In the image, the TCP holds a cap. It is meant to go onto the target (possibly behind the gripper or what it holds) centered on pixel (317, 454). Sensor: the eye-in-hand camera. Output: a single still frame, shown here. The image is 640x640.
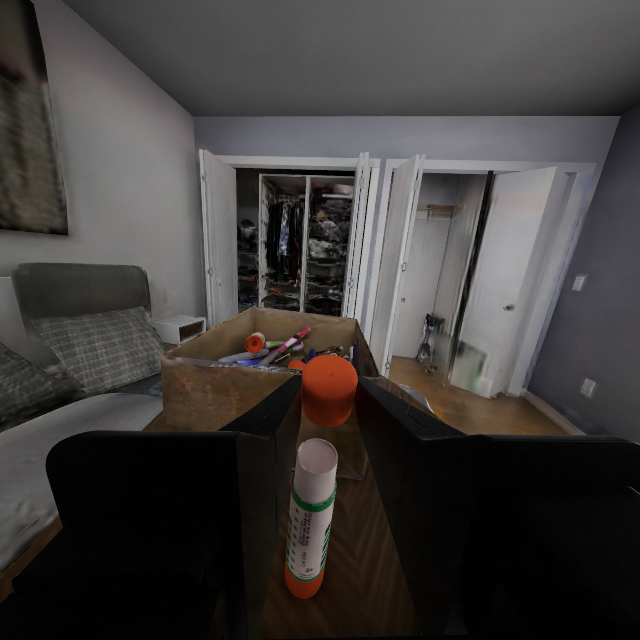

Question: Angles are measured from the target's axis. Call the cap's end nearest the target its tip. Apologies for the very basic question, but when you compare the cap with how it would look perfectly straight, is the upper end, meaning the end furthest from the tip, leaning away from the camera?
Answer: No
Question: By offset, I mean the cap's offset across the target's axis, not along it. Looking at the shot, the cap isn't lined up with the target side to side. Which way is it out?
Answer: Right
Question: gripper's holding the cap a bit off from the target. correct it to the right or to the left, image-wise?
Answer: to the left
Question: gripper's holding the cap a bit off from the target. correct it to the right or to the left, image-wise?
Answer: to the left
